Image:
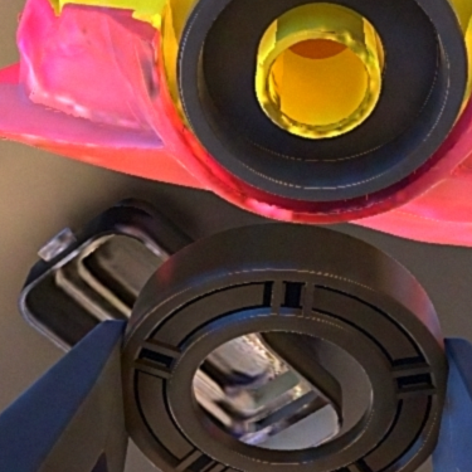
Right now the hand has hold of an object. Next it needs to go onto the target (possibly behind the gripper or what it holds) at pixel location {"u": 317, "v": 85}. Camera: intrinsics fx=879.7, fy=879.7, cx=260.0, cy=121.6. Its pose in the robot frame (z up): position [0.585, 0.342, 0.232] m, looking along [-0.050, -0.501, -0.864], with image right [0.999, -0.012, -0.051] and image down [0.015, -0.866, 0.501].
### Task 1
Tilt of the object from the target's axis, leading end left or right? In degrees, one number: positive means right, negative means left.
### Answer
0.1
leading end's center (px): [283, 349]
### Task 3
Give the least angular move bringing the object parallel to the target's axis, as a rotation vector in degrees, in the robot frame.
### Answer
[1, 0, 0]
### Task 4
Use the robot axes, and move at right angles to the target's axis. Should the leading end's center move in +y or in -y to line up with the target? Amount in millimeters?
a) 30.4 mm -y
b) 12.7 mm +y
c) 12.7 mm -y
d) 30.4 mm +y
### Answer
b
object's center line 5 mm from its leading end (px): [282, 379]
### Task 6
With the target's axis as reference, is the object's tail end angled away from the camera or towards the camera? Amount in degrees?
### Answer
towards, 1.0°
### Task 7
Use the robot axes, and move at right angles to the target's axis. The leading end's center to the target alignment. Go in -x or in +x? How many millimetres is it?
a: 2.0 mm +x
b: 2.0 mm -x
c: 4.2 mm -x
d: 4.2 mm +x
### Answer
d
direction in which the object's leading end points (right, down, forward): [0.05, -0.49, 0.87]
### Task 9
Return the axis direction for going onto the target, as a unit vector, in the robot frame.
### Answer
[0.00, 0.00, -1.00]
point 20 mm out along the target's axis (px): [318, 152]
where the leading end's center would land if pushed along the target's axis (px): [291, 152]
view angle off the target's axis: 27.7°
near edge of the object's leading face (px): [284, 220]
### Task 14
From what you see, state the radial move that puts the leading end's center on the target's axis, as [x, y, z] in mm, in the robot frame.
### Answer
[4.2, 12.7, 0.0]
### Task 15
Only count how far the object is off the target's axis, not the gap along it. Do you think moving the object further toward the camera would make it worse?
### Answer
No
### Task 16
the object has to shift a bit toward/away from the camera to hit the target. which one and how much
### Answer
toward, 12.7 mm
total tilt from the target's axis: 1.0°
